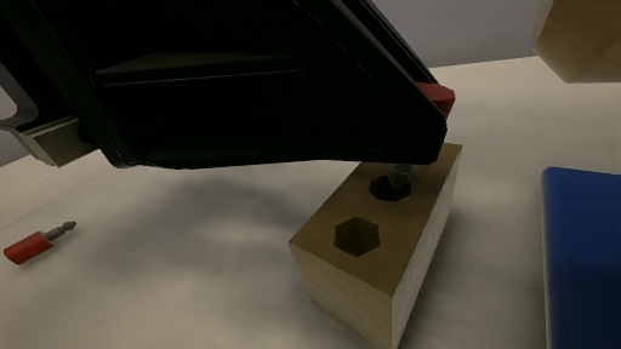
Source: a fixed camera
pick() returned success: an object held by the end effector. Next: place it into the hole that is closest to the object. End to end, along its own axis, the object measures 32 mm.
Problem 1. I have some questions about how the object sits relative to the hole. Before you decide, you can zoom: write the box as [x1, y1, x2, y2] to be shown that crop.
[340, 70, 540, 270]
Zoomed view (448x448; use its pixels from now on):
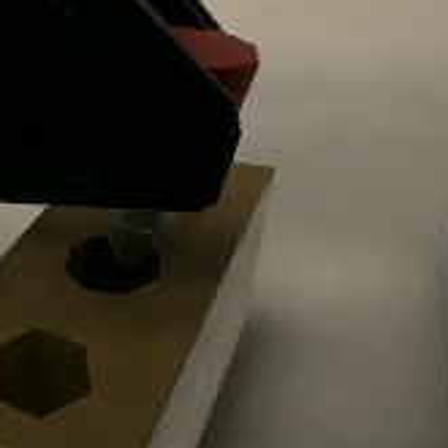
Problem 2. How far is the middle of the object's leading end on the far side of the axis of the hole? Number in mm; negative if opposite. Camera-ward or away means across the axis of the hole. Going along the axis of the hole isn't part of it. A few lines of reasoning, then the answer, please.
Bottom at [124, 260], hole at [111, 262]
Gap along the axis ≈ 0.8 mm
Pushed straight in, it lands at [124, 264]
Its miss has a component of 1.9 px toward the camera
Scale that way ≈ 4.32 px/mm
Offset = 1.9 / 4.32 = 0.4 mm
Answer: -0.4
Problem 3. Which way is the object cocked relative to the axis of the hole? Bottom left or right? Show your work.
Bottom at [124, 260]
30 mm back along its center line: [193, 57]
If it were straight, that would be at [124, 55]
The difference has a component of 68.6 px right
At about 9.82 px/mm, that's 68.6 / 9.82 = 7.0 mm
Its top leans asin(7.0 / 30) = 13° that way, so its bottom points left
Answer: Left
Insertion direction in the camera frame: [0.20, 0.81, 0.56]
